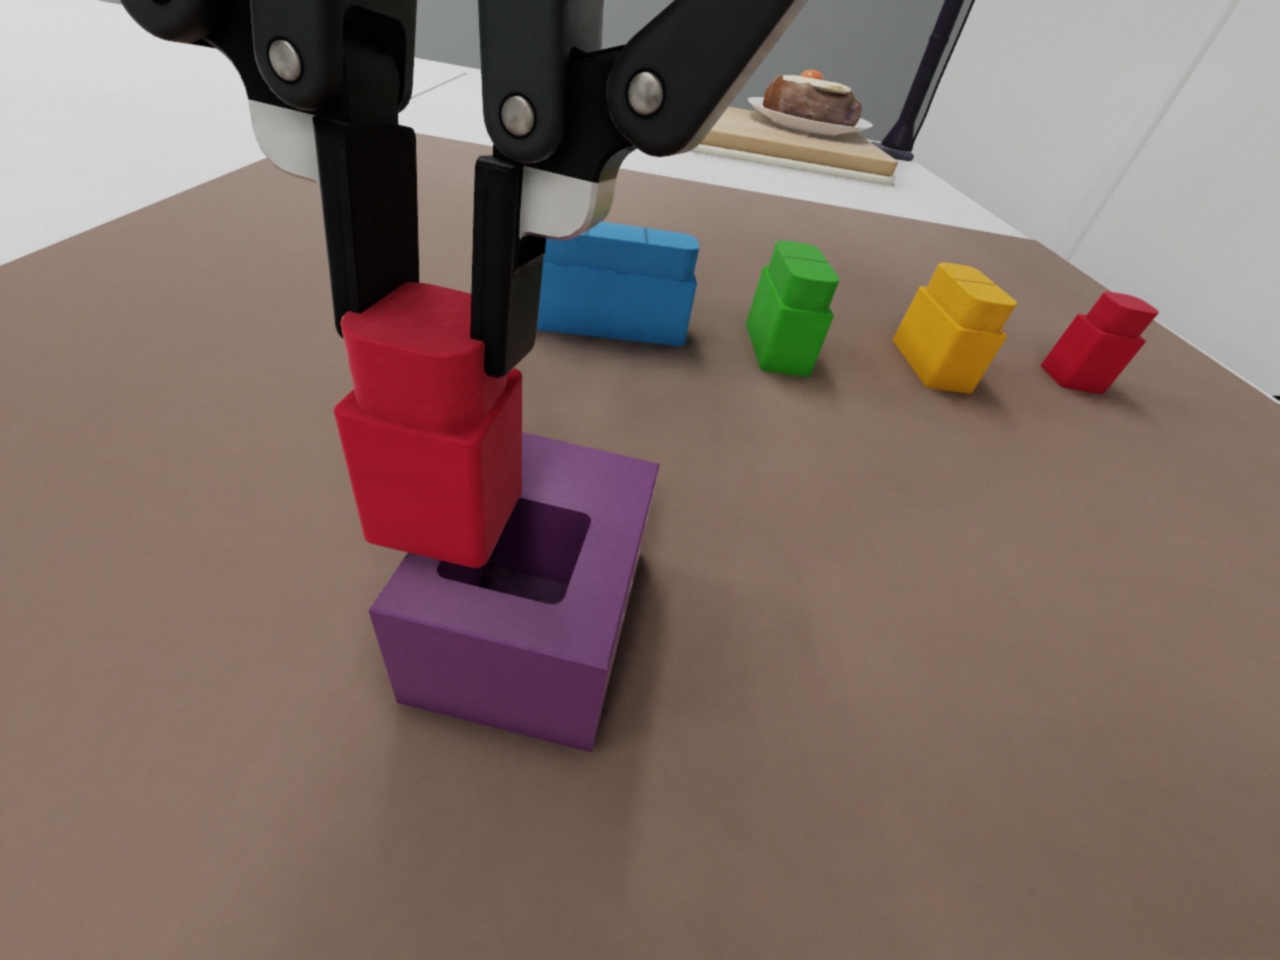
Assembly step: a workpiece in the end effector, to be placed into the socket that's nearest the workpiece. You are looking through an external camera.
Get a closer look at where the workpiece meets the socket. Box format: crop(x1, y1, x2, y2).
crop(160, 190, 690, 720)
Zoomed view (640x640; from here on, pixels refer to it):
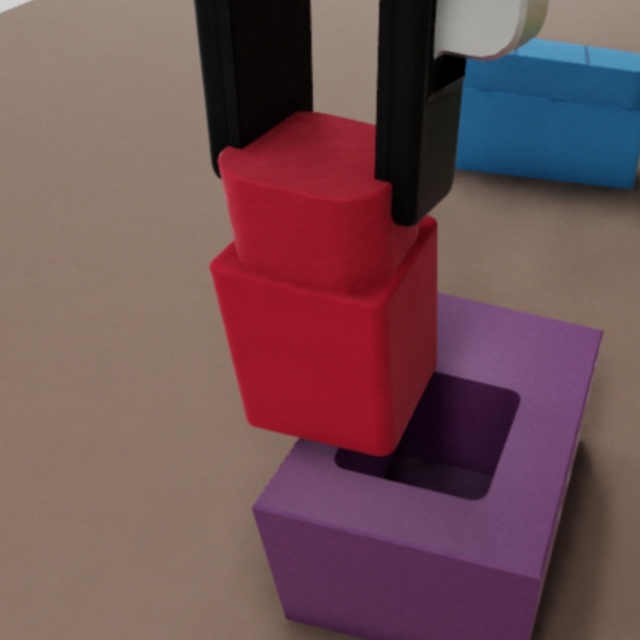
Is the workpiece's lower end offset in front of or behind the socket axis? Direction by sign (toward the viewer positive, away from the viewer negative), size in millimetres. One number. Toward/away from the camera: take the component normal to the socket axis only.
-11.0
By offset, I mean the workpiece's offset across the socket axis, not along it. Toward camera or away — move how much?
11.0 mm toward the camera.
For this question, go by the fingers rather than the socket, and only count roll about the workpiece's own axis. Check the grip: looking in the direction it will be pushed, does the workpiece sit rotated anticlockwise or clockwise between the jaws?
It sits rotated anticlockwise between the jaws.
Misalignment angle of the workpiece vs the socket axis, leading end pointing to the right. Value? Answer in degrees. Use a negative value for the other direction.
-0.6
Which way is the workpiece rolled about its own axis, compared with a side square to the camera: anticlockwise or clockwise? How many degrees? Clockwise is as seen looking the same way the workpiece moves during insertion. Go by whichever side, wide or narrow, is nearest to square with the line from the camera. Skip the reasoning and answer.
Clockwise, 27.9°
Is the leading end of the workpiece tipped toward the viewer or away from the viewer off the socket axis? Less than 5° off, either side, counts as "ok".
ok
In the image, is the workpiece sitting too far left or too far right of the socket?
Left
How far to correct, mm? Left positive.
-17.0 mm
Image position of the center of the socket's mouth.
(433, 426)
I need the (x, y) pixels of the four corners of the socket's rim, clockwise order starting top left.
(391, 361), (523, 392), (484, 503), (328, 465)
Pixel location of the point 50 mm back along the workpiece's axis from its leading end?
(326, 180)
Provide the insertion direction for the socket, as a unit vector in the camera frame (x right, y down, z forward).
[-0.14, 0.74, 0.66]
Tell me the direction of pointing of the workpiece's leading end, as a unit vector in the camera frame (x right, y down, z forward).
[-0.16, 0.73, 0.66]
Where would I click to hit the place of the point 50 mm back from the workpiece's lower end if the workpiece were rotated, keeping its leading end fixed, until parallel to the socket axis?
(322, 178)
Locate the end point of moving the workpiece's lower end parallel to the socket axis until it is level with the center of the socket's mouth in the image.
(349, 395)
